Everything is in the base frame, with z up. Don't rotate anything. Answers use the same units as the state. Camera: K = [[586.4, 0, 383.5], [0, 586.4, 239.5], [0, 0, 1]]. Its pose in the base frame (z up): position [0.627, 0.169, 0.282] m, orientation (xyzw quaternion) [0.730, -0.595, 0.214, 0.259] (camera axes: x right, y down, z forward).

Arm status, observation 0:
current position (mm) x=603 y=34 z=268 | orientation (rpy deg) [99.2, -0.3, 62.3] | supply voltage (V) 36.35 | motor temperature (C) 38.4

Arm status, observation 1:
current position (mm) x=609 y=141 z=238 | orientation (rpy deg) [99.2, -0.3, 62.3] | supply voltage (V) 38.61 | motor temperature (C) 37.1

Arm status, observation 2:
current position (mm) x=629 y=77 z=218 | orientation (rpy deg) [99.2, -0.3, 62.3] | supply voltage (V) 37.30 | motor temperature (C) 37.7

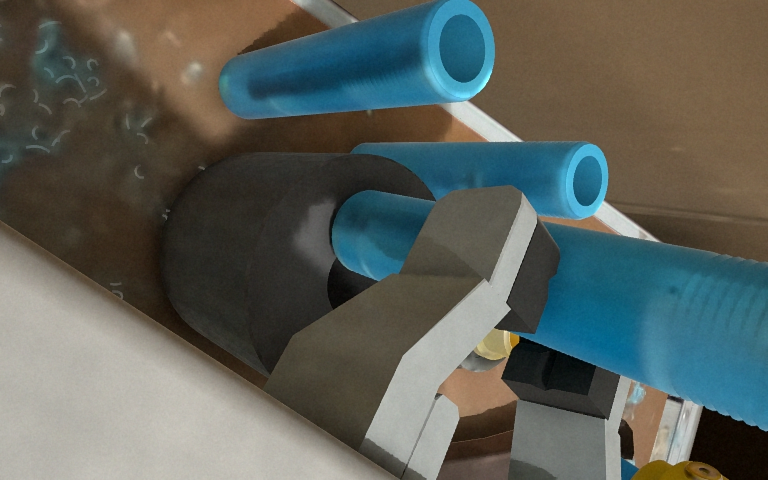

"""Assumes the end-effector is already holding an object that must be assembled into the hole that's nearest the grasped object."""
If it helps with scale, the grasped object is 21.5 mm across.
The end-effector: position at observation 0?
x=603 y=34 z=268
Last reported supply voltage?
37.30 V
